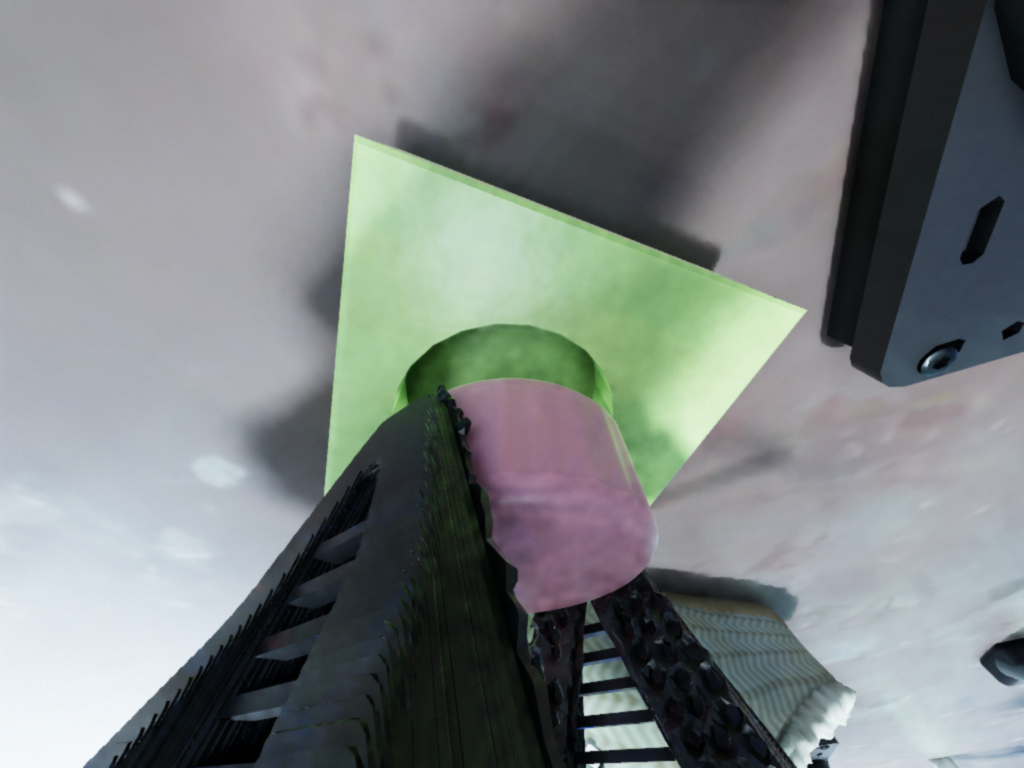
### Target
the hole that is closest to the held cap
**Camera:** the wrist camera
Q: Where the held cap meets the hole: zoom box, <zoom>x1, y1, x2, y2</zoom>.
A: <zoom>290, 220, 750, 680</zoom>
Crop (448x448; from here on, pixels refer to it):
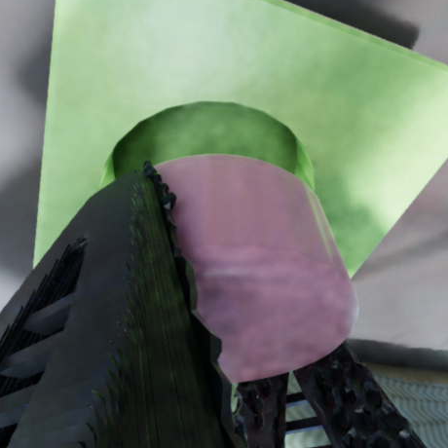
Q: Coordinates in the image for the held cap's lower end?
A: [211, 232]
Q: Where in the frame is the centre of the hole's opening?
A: [209, 201]
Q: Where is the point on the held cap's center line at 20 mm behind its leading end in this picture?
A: [215, 314]
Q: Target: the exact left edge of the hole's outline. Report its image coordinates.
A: [102, 210]
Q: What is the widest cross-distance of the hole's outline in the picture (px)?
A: 215 px
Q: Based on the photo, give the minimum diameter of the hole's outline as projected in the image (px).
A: 171 px
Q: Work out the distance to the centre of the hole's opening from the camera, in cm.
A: 8.6 cm
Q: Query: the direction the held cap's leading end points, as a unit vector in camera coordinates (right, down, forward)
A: [-0.05, -0.66, 0.75]
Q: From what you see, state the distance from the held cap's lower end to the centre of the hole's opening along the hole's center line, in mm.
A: 7.7 mm
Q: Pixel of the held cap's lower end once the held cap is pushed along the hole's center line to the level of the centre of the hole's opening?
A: [209, 211]
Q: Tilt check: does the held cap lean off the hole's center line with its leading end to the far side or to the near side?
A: near side
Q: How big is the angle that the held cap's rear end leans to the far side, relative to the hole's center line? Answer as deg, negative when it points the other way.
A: 9.5
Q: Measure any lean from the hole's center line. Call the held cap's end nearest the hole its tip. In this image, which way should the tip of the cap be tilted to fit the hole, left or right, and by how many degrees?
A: Left, 1.5 degrees
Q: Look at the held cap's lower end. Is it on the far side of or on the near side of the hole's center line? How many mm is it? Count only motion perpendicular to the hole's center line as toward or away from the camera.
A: far side, 3.5 mm
